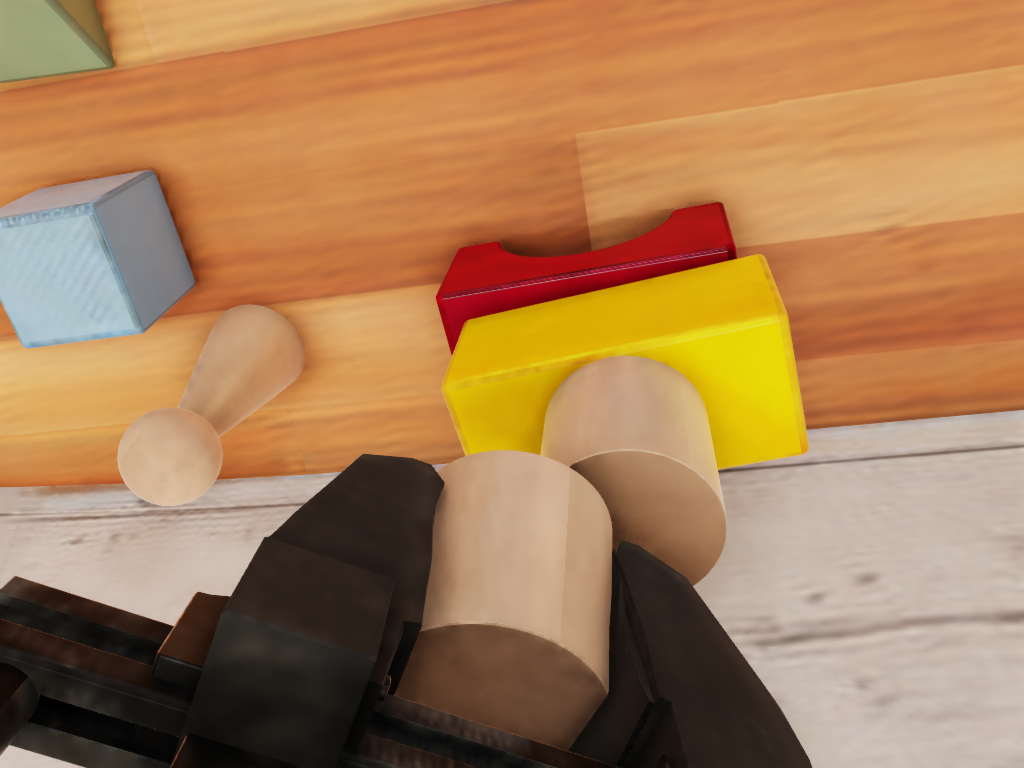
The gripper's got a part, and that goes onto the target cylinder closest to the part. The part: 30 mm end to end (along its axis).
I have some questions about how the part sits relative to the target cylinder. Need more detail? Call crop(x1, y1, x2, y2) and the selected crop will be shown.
crop(260, 148, 880, 768)
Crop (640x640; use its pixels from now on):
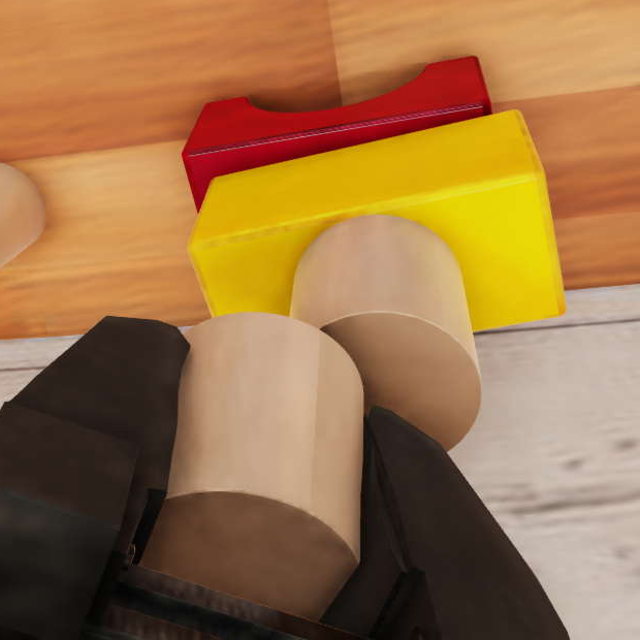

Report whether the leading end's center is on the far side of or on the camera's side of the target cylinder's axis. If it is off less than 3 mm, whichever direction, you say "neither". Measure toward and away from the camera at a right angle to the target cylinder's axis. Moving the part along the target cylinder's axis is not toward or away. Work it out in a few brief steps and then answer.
Leading end at x=260, y=391, target cylinder at x=380, y=396
Gap along the axis ≈ 3.5 mm
Pushed straight on, it lands at x=262, y=376
Its miss has a component of 8.3 px towards the camera
Scale that way ≈ 5.63 px/mm
Offset = 8.3 / 5.63 = 1.5 mm
Answer: neither

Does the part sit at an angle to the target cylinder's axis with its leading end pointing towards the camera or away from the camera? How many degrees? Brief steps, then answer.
If it were straight, the part would be seen about 38° from end-on
It's seen about 44° from end-on
Its rear end leans 44 - 38 = 6° away from the camera, so its leading end points towards the camera
Answer: towards, 6°

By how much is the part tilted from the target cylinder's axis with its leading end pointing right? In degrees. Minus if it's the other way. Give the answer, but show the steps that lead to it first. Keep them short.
Leading end at x=260, y=391
30 mm back along its center line: x=234, y=575
If it were straight, that would be at x=229, y=556
The difference has a component of 5.2 px right
At about 8.87 px/mm, that's 5.2 / 8.87 = 0.6 mm
Its rear end leans asin(0.6 / 30) = 1° that way, so its leading end points left
Answer: -1
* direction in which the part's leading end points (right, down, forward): [0.10, -0.56, 0.82]
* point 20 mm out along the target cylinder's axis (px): x=380, y=496
